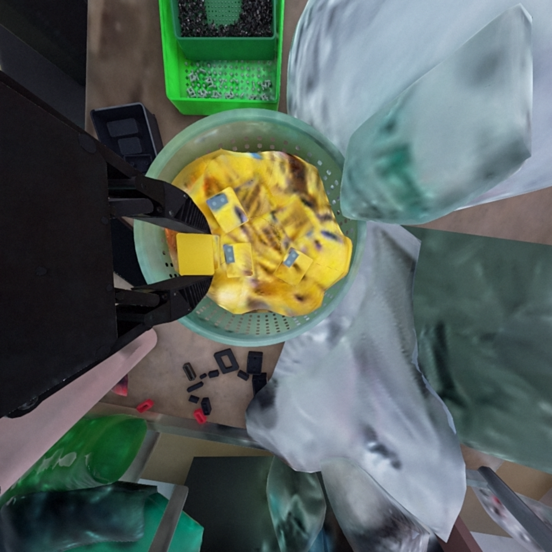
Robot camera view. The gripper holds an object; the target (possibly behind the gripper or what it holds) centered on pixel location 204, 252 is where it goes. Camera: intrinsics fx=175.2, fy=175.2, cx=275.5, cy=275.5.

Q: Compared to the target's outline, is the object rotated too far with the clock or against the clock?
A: against

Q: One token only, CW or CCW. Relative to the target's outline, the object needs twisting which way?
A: CW

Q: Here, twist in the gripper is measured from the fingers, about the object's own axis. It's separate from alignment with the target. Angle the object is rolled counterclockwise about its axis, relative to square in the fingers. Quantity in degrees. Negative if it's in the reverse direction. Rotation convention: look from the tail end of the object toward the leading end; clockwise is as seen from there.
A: 2

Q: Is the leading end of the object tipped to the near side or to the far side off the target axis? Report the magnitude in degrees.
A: Far side, 9°

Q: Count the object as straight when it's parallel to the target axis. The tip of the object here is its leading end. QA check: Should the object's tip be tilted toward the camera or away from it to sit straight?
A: The tip should be tilted 9° toward the camera.

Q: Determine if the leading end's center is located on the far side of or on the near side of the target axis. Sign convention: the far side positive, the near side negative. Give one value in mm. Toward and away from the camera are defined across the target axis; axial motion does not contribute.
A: -3.7

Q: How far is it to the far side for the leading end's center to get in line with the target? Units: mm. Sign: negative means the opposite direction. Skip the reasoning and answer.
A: 3.7
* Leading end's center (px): [197, 254]
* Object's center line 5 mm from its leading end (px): [195, 254]
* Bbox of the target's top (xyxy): [189, 233, 218, 270]
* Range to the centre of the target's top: 22.2 cm
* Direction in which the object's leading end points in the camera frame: [-0.14, -0.14, 0.98]
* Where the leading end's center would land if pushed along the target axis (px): [207, 251]
